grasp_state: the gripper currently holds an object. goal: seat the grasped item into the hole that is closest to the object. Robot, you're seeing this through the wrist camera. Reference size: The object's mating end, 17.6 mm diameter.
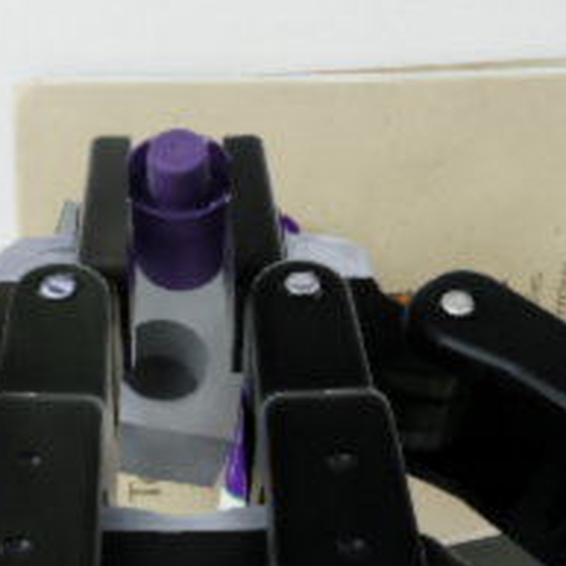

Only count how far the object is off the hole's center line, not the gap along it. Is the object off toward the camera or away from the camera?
away from the camera

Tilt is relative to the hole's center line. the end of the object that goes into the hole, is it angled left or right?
right

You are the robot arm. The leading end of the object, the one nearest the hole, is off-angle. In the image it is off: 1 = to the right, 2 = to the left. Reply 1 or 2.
1
